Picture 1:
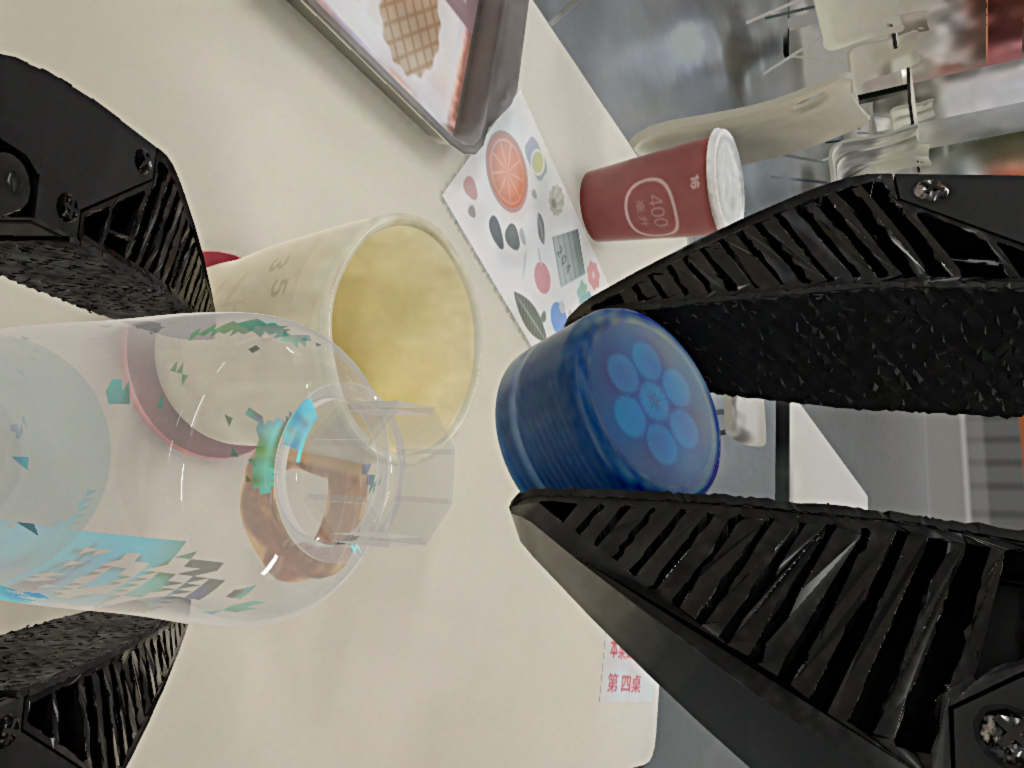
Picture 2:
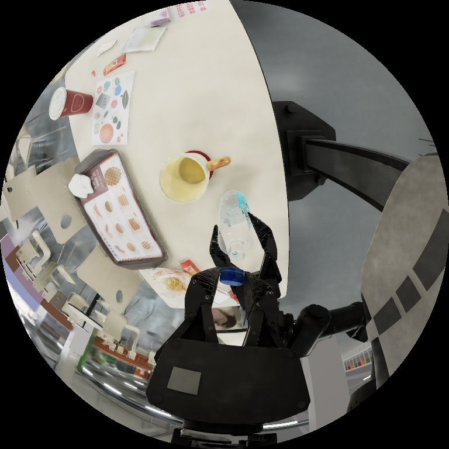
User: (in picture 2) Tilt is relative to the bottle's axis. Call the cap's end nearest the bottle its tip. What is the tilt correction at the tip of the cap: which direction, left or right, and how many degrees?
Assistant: Left, 10°
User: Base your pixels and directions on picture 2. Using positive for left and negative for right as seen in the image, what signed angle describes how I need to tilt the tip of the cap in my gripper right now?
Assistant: 10°
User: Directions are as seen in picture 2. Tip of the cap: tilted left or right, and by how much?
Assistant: Right by 10°
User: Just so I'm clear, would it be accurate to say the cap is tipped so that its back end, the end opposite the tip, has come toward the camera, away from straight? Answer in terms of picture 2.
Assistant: No
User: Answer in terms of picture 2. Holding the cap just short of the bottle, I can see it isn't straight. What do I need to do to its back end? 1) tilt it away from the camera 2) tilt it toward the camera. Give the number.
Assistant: 2
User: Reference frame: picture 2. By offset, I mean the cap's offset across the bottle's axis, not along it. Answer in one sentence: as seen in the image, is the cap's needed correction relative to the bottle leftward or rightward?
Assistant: Its needed correction is rightward.
